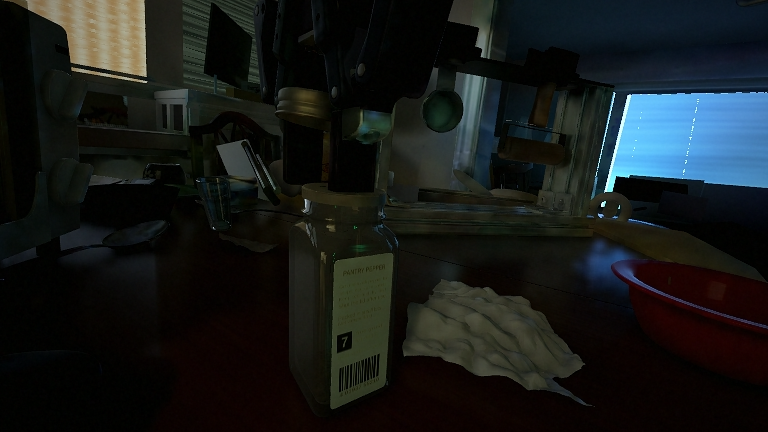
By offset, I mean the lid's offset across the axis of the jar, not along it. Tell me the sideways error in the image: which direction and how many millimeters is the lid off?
Left, 12.8 mm

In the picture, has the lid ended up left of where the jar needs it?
Yes

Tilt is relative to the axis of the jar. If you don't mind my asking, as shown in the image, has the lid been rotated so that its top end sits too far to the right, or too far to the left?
Its top end sits 5° too far to the right.

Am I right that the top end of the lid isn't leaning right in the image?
No

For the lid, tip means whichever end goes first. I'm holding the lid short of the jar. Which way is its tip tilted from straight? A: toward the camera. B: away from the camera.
A

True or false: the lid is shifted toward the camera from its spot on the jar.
False

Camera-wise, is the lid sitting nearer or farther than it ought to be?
farther
